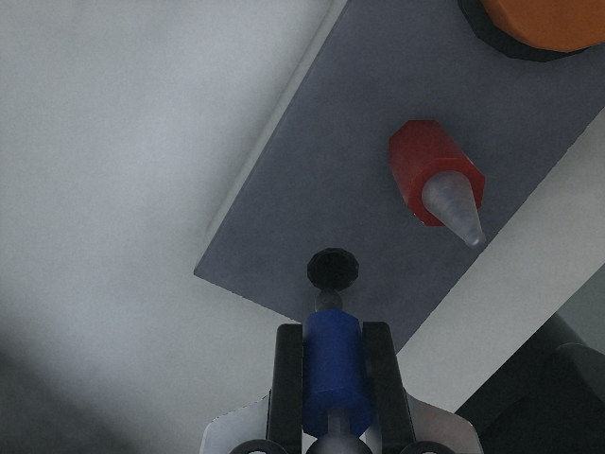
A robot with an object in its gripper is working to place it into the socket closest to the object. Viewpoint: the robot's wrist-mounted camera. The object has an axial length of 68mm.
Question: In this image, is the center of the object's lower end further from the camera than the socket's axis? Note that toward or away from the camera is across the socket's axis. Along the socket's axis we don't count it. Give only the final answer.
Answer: yes

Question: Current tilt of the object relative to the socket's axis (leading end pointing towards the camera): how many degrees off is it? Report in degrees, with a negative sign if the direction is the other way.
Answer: 0

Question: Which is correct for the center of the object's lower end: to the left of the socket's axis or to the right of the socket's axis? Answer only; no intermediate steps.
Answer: left
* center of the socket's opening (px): (332, 270)
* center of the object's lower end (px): (328, 294)
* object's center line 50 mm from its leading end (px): (336, 431)
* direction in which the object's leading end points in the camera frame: [0.01, -0.46, 0.89]
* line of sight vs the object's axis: 35°
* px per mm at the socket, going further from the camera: 2.9
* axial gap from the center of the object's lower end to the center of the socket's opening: 3 mm
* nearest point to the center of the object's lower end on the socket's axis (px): (333, 275)
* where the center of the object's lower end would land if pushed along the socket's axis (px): (327, 289)
